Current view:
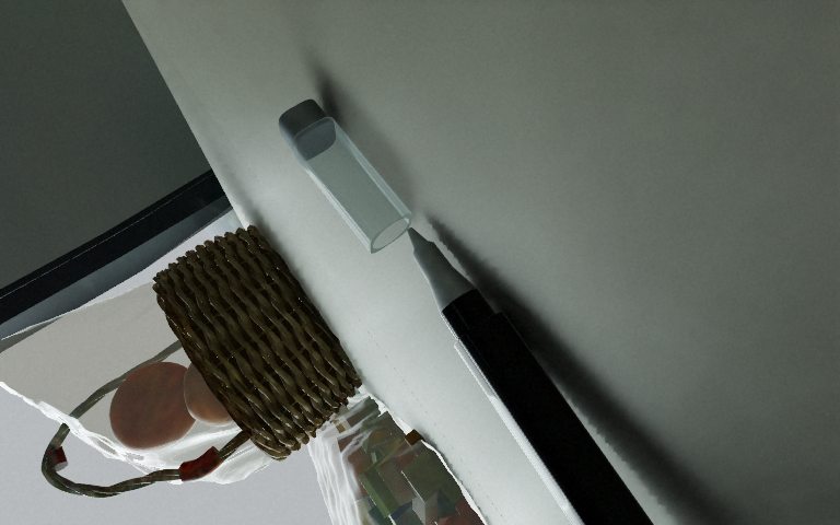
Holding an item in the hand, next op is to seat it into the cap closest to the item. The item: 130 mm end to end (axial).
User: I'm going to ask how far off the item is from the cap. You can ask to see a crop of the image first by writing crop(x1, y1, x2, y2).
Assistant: crop(330, 160, 540, 370)
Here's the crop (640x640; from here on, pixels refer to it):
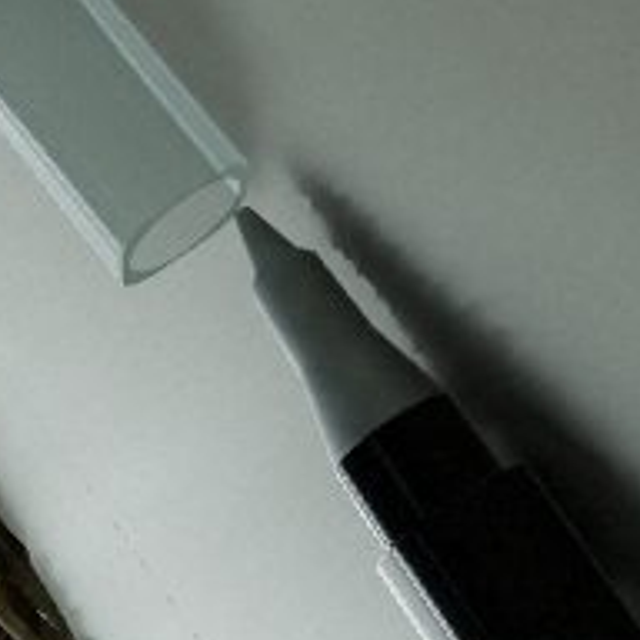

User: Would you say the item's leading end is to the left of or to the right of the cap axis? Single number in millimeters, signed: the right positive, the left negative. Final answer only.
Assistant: 3.4

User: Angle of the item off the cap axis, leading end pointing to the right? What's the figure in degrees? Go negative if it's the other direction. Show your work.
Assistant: Leading end at [238, 207]
20 mm back along its center line: [416, 467]
If it were straight, that would be at [439, 451]
The difference has a component of 28.1 px to the left
At about 16.58 px/mm, that's 28.1 / 16.58 = 1.7 mm
Its rear end leans asin(1.7 / 20) = 5° that way, so its leading end points to the right
So: 5

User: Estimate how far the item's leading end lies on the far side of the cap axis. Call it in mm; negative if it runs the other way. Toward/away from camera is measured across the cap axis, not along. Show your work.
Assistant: Leading end at [238, 207], cap at [185, 225]
Gap along the axis ≈ 1.9 mm
Pushed straight in, it lands at [220, 186]
Its miss has a component of 8.2 px nearer to the camera
Scale that way ≈ 4.86 px/mm
Offset = 8.2 / 4.86 = 1.7 mm
So: -1.7

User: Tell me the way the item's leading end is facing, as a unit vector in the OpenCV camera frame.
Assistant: [-0.54, -0.80, 0.27]

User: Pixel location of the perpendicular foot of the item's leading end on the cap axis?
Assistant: [202, 246]

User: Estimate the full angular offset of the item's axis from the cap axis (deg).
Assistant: 5°
